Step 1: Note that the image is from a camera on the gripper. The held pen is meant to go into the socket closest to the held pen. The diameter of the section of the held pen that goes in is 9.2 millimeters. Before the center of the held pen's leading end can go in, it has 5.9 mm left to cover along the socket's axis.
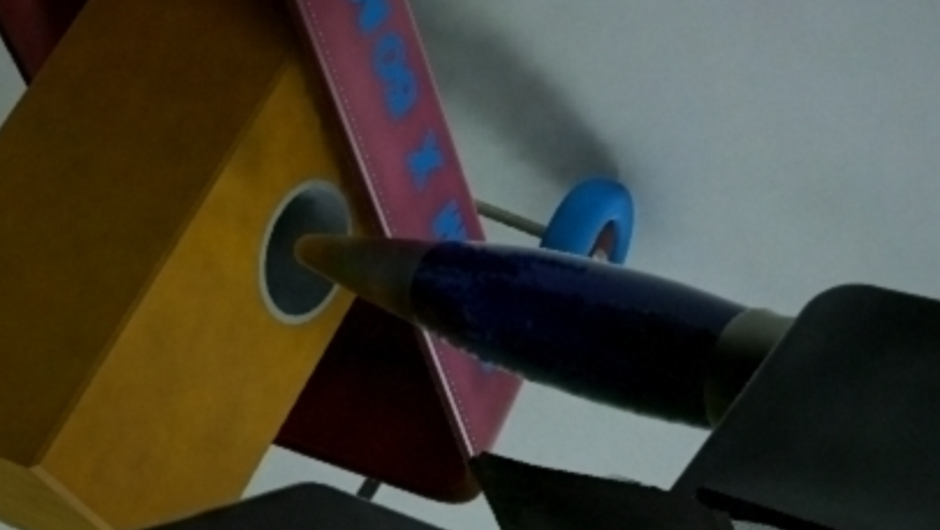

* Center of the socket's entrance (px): [307, 252]
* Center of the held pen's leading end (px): [302, 248]
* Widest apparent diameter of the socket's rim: 131 px
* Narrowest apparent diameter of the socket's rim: 78 px
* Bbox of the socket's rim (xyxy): [265, 187, 347, 315]
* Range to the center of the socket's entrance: 18.2 cm
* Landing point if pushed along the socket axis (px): [256, 235]
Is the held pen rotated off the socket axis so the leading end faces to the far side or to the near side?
Far side
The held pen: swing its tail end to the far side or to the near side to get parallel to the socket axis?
Far side
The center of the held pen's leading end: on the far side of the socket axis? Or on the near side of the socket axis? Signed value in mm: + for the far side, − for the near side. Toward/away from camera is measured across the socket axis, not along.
-9
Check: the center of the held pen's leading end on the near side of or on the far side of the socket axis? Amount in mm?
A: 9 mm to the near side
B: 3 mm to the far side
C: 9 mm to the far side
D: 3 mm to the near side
A
